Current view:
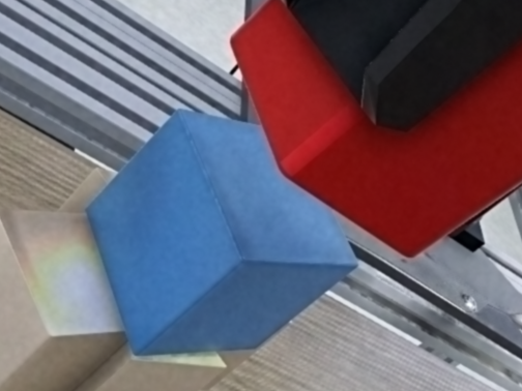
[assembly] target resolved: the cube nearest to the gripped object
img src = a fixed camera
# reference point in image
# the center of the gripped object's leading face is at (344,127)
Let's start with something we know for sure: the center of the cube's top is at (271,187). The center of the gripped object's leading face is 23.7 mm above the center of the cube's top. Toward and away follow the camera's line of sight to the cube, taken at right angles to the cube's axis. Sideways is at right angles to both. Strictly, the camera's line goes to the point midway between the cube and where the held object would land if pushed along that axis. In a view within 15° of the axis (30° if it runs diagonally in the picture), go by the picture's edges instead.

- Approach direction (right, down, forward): [-0.64, 0.62, 0.45]
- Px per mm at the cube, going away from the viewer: 3.0
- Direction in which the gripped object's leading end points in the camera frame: [-0.66, 0.57, 0.48]
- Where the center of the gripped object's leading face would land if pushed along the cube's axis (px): (245,219)
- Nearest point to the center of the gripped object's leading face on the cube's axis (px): (365,100)
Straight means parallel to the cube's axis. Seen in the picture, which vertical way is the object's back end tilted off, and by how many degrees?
Down, 3°
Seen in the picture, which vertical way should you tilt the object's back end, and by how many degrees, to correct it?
Up, 3°
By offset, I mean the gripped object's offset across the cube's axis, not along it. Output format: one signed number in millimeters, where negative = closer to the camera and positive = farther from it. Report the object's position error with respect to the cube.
-13
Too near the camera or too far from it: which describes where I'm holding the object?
Too near the camera.
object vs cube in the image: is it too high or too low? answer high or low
low
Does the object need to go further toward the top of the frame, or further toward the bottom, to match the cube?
Further toward the top
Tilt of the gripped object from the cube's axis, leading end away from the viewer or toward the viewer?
Away
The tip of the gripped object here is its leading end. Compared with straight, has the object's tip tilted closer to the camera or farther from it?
Farther from the camera.
